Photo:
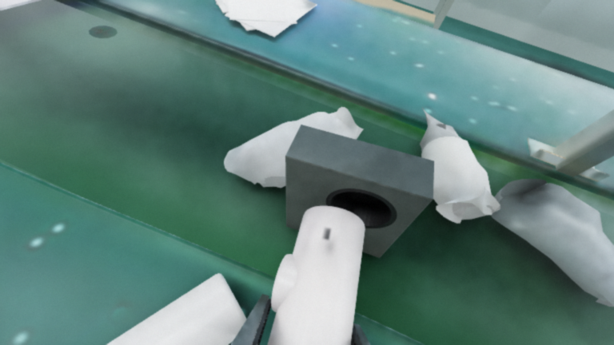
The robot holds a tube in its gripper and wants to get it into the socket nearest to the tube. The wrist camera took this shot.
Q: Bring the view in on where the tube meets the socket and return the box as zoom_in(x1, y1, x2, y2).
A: zoom_in(180, 75, 450, 345)
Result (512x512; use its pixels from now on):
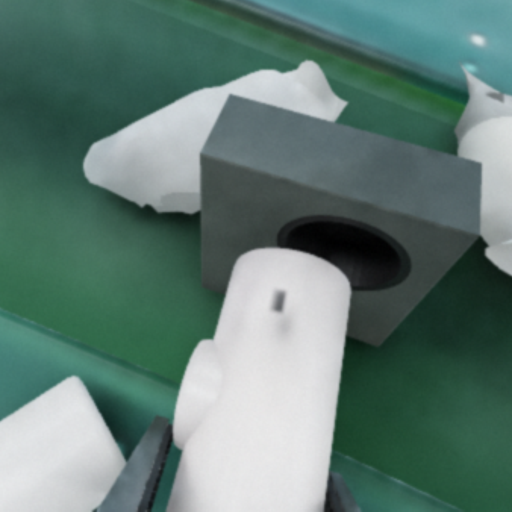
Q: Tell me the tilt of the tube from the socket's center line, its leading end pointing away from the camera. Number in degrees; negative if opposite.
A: -3
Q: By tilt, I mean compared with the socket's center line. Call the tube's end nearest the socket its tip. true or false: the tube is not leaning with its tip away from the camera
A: true
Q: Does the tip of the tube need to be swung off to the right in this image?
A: Yes.
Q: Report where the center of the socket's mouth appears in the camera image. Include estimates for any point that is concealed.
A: (340, 256)
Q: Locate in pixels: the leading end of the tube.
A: (292, 273)
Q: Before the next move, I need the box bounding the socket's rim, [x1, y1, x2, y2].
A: [285, 221, 401, 286]
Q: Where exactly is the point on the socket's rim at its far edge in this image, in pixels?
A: (332, 282)
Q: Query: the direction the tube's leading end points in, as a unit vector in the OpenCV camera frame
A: [0.24, -0.80, 0.54]
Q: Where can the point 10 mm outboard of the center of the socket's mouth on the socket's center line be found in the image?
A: (336, 278)
